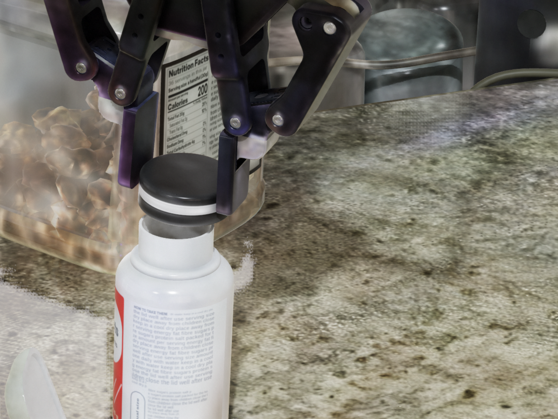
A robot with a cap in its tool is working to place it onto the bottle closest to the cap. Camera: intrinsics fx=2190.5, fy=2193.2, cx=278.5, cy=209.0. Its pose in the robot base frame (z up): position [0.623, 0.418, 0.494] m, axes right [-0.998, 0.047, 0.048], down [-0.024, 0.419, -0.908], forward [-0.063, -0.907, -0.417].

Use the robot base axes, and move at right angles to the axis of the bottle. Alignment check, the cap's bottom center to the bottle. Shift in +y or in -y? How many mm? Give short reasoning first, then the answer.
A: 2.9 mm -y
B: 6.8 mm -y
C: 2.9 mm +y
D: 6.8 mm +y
Move right ≈ -3.4 mm, along [-1.00, 0.02, 0.00]
Move away from the camera ≈ -3.0 mm, along [-0.02, -1.00, 0.00]
y: -3.4 × 0.02 + -3.0 × -1.0 = 2.9 mm
Final answer: C
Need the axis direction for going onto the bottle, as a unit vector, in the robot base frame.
[0.00, 0.00, -1.00]
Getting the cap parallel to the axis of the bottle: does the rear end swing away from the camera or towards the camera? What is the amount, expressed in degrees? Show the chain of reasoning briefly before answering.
If it were straight, the cap would be seen about 65° from end-on
It's seen about 61° from end-on
Its rear end leans 65 - 61 = 4° towards the camera, so its bottom points away from the camera
Final answer: Away, 4°
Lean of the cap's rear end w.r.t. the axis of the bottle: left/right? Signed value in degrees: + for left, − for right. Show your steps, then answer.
Bottom at (185, 203)
10 mm back along its center line: (187, 183)
If it were straight, that would be at (186, 182)
The difference has a component of 1.0 px right
At about 2.4 px/mm, that's 1.0 / 2.4 = 0.4 mm
Its rear end leans asin(0.4 / 10) = 2° that way, so its bottom points left
Final answer: -2
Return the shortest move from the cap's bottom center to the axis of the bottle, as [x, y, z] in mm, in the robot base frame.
[3.4, 2.9, 0.0]
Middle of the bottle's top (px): (176, 224)
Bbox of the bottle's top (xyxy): [139, 208, 214, 240]
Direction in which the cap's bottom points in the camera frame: [-0.09, 0.87, 0.49]
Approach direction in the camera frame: [-0.05, 0.91, 0.42]
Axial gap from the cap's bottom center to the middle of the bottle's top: 8.1 mm
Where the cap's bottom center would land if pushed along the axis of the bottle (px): (184, 221)
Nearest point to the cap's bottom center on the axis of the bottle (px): (177, 206)
